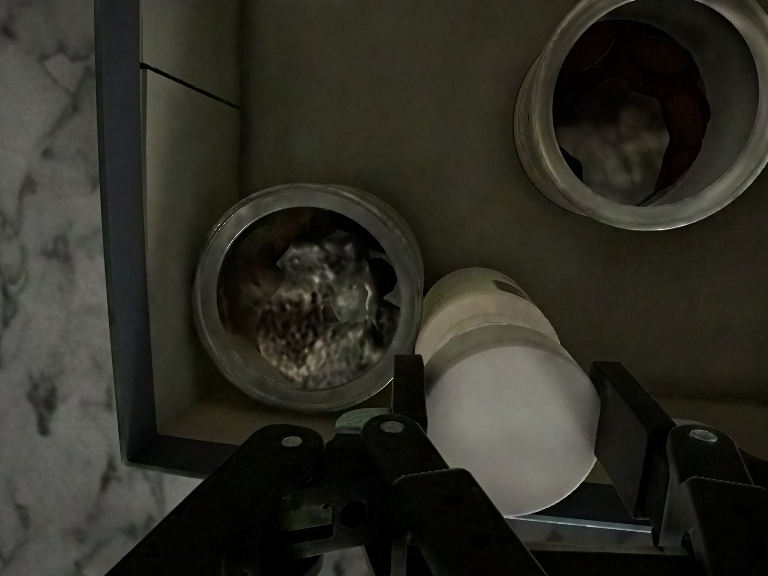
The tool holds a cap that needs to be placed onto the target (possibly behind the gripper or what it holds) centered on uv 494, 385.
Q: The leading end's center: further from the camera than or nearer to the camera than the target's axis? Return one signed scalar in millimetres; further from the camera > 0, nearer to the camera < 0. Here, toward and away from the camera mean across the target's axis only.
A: -4
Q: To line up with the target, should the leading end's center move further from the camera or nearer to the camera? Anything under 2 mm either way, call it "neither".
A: Further
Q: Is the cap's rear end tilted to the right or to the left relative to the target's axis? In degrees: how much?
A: 2° right
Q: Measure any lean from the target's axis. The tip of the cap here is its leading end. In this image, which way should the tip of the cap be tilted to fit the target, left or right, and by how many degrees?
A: Right, 2 degrees
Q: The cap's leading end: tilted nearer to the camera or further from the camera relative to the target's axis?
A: Nearer
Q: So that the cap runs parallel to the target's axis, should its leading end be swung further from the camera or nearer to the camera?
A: Further
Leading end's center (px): (498, 407)
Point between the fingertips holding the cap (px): (501, 388)
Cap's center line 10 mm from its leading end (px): (505, 423)
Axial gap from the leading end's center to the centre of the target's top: 29 mm
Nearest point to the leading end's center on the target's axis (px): (505, 419)
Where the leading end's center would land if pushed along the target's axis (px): (488, 375)
